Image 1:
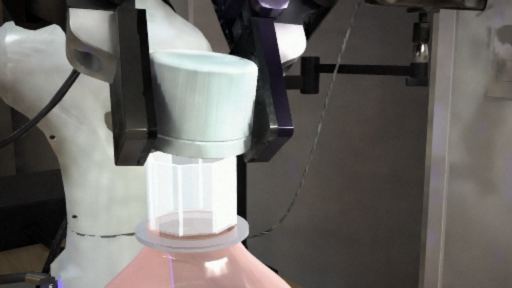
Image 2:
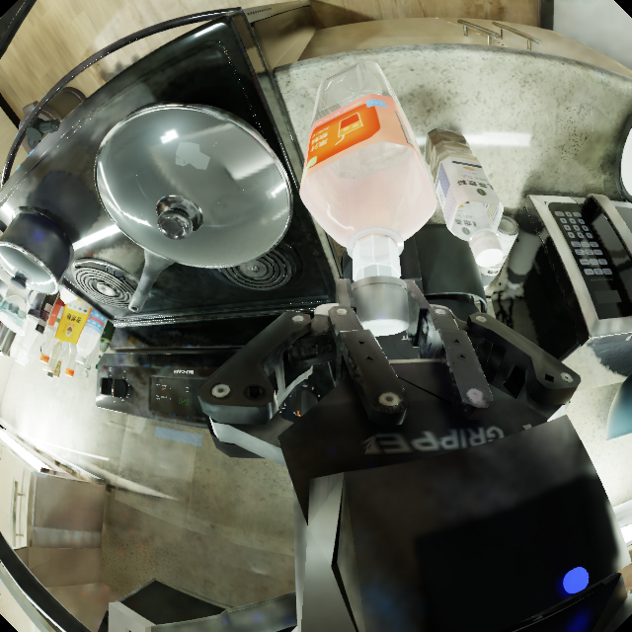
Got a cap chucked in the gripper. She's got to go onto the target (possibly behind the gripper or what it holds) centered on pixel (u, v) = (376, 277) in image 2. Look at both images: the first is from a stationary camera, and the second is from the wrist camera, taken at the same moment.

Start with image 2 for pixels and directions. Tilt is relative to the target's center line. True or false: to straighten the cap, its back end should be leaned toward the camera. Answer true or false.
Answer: true
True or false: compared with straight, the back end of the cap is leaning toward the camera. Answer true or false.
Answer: false
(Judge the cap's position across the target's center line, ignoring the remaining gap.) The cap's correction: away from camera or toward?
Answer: Toward the camera.
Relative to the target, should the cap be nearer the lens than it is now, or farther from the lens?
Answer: Nearer
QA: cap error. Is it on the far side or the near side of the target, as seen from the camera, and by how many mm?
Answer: Far side, 2.8 mm
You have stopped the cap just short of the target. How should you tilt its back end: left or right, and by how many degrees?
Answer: Left, 1.9°
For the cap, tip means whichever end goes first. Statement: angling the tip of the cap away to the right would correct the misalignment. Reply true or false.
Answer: true
